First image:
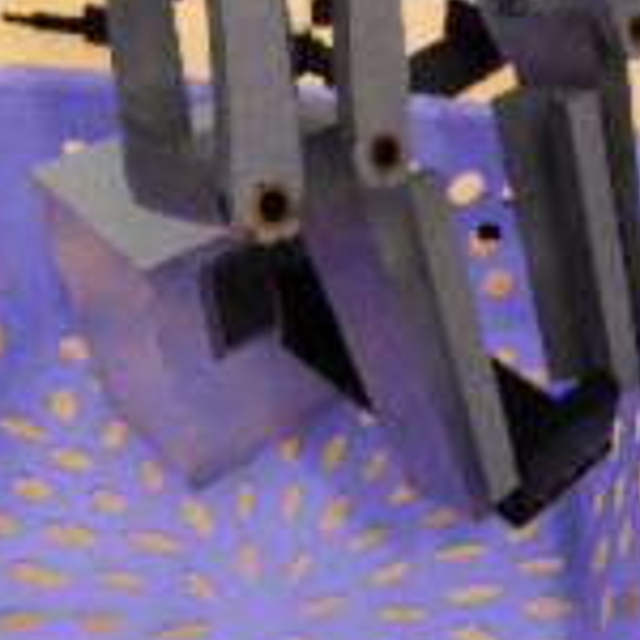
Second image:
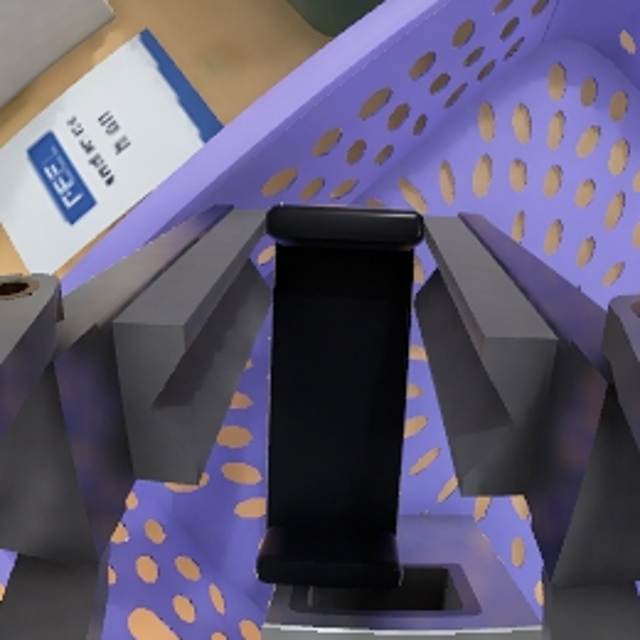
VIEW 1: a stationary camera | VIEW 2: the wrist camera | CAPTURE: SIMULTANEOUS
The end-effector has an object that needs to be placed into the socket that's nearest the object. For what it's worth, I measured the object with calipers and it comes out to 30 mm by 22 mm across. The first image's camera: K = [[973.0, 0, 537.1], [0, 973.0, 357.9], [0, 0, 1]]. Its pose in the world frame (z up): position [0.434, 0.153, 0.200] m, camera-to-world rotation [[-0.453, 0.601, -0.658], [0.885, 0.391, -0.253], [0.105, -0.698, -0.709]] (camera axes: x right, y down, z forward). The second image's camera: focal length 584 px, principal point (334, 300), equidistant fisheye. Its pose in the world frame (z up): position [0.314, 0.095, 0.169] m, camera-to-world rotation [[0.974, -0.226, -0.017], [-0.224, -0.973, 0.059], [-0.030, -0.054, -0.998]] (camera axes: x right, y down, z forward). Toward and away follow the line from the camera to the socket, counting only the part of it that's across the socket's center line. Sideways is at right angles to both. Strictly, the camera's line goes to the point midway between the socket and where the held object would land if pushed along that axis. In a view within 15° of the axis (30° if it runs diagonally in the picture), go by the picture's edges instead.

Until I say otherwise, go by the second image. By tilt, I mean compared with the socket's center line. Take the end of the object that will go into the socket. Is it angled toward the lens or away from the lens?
Away from the lens
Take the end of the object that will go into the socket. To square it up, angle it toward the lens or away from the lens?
Toward the lens
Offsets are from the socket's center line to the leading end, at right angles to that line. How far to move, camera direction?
6.2 mm toward the camera.
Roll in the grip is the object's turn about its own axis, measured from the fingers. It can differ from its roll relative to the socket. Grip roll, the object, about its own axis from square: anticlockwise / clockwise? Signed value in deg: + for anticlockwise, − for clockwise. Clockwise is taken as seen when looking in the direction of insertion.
1
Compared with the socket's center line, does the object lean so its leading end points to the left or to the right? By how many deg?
1 degree left
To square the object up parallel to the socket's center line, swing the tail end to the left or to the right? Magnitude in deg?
1 degree left
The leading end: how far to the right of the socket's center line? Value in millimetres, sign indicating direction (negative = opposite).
-11.8
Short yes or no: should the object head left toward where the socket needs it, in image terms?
No
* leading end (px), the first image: (326, 283)
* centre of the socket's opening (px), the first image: (278, 280)
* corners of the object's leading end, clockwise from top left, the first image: (265, 273), (372, 218), (379, 291), (279, 348)
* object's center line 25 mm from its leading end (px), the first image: (397, 333)
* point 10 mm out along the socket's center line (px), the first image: (307, 303)
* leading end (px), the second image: (329, 566)
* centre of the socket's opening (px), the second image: (383, 586)
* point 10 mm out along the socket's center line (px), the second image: (386, 543)
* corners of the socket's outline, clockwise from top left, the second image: (313, 563), (447, 567), (465, 610), (306, 607)
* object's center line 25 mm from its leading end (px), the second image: (334, 460)
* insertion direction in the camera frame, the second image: [-0.04, 1.00, -0.05]
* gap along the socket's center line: 1.4 mm
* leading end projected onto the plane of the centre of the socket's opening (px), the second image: (328, 572)
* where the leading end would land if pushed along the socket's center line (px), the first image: (322, 279)
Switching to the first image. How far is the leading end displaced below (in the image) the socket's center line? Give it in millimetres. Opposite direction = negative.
-6.2
